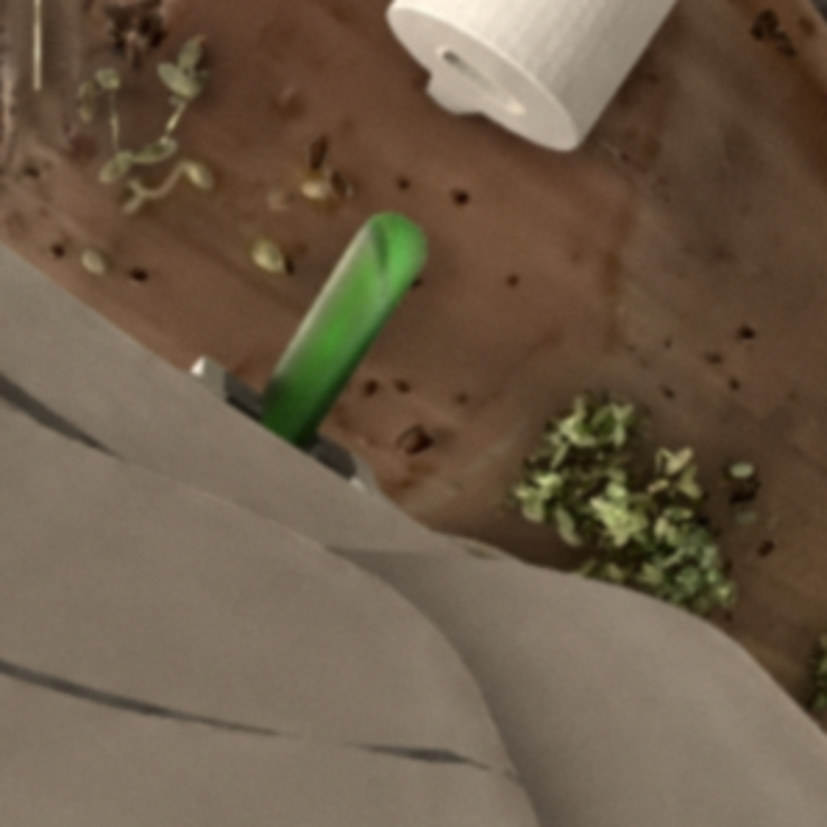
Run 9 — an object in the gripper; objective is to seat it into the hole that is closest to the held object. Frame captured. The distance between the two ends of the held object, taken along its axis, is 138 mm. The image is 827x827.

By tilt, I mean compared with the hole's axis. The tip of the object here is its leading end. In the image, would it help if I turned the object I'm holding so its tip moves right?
Yes
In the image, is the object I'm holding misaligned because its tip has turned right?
No
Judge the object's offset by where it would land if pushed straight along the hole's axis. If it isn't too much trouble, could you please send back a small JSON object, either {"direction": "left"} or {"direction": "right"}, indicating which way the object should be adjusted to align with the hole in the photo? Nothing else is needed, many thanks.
{"direction": "left"}
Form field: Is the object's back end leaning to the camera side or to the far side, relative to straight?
The back end leans 8.6° to the camera side.
